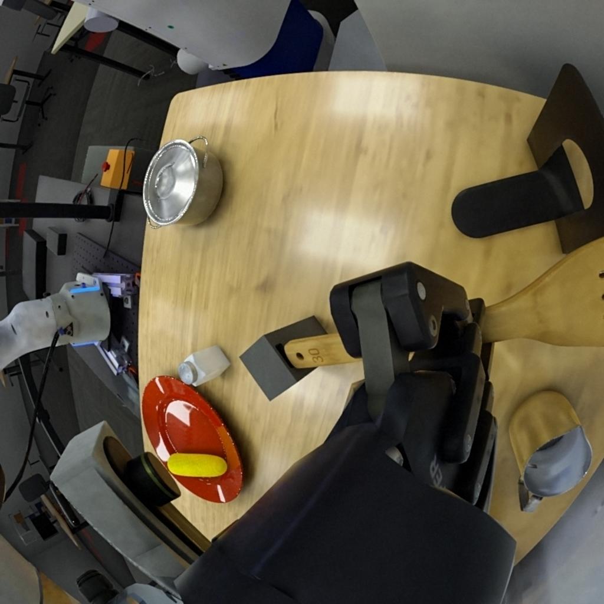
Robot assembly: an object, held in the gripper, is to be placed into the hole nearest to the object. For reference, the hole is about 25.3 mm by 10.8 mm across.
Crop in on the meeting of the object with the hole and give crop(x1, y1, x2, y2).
crop(250, 290, 350, 390)
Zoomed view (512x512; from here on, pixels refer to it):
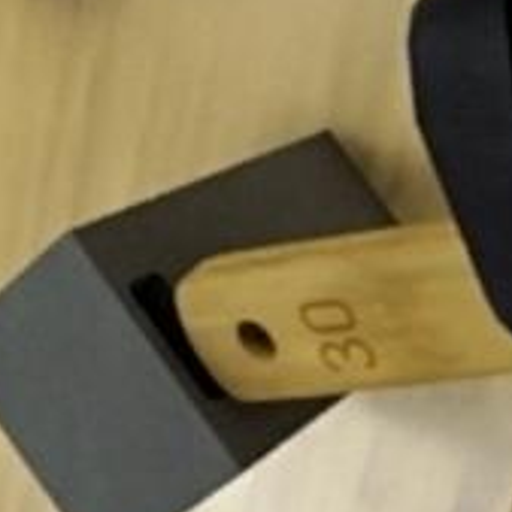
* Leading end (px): (204, 333)
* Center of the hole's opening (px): (183, 336)
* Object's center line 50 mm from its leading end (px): (427, 301)
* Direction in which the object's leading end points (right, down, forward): [-0.69, 0.21, 0.69]
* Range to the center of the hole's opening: 27.3 cm
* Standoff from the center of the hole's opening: 3.8 mm
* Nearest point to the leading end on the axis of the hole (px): (197, 324)
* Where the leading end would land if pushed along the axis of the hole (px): (190, 344)
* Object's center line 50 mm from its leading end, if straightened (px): (413, 164)
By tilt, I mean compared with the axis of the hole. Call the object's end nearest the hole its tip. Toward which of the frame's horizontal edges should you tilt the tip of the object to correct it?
Toward the bottom edge
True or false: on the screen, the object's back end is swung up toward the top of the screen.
False
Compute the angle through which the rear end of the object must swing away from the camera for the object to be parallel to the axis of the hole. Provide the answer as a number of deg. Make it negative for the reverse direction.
18.7
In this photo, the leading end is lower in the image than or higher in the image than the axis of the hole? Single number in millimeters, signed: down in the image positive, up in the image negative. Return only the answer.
1.8
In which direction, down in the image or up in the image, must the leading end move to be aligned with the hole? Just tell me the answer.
Up
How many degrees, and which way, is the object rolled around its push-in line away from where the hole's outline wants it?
11.1° counterclockwise.
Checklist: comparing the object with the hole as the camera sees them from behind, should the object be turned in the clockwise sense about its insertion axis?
Yes
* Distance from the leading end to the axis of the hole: 1.8 mm
